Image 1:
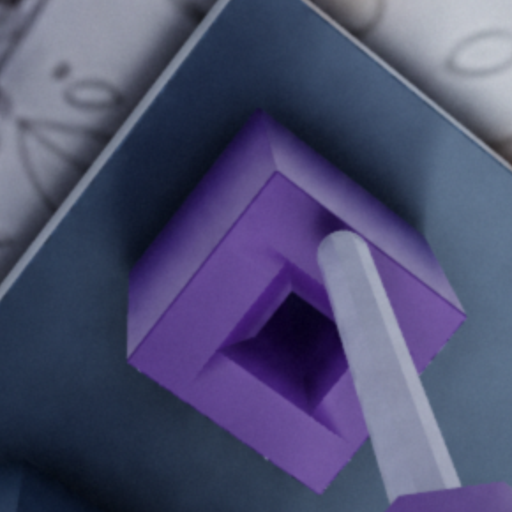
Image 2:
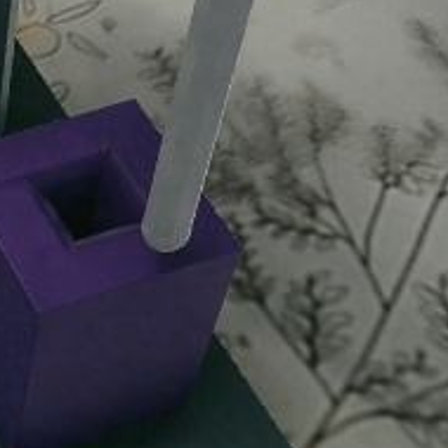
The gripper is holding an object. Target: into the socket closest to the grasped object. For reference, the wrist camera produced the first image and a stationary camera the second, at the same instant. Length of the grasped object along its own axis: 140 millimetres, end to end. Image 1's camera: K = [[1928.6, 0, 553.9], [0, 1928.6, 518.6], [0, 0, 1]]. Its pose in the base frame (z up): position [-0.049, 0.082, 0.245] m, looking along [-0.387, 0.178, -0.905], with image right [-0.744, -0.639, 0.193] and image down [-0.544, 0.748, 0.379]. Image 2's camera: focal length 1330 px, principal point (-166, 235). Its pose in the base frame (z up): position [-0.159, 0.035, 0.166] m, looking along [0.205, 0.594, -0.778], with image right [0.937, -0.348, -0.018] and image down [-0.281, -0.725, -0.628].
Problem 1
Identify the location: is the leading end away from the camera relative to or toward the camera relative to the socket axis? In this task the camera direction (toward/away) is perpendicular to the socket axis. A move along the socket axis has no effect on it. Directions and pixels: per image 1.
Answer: toward
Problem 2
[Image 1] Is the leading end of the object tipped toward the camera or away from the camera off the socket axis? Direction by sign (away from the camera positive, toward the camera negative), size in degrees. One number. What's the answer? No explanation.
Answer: -1
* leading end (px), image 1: (341, 250)
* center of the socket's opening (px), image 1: (299, 338)
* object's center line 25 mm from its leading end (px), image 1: (365, 322)
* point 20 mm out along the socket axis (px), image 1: (314, 399)
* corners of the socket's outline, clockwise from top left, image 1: (289, 267), (372, 329), (308, 408), (224, 348)
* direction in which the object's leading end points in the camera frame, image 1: [-0.19, -0.39, 0.90]
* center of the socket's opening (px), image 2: (90, 198)
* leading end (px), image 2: (162, 242)
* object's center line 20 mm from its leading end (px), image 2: (194, 117)
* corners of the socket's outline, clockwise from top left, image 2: (26, 177), (110, 152), (155, 219), (68, 246)
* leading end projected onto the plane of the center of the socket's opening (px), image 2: (158, 257)
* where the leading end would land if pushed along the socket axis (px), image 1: (338, 243)
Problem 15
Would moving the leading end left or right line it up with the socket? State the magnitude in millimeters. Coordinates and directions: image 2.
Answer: left, 9 mm
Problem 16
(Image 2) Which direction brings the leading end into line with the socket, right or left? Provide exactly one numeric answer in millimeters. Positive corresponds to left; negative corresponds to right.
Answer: 9
